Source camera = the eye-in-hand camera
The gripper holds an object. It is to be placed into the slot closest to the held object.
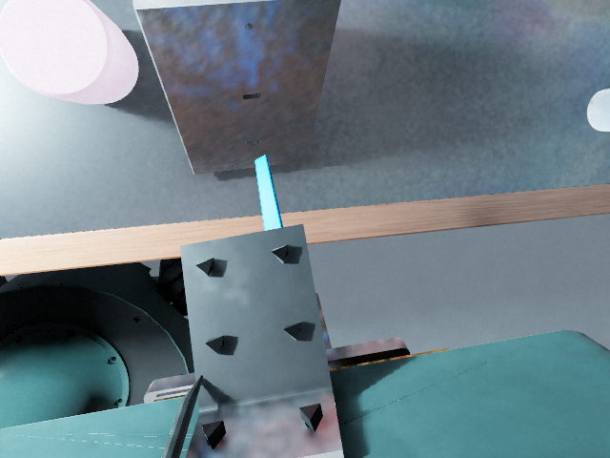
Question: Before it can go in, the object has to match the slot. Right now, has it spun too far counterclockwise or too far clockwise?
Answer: counterclockwise
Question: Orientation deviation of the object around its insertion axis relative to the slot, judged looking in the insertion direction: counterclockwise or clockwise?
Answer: counterclockwise
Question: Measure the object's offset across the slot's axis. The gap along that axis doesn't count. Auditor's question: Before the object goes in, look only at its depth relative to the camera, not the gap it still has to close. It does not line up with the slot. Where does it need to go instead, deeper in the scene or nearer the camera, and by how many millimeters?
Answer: Nearer the camera, 3.7 mm
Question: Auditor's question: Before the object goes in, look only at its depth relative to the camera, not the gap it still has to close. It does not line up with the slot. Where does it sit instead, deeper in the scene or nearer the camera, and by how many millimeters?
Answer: Deeper in the scene, 3.7 mm
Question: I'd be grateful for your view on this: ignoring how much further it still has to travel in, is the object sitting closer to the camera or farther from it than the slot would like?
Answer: farther
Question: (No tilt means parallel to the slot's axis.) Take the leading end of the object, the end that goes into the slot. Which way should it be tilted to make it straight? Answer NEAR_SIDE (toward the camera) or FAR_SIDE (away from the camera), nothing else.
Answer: FAR_SIDE
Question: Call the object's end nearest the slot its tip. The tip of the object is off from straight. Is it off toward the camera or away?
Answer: toward
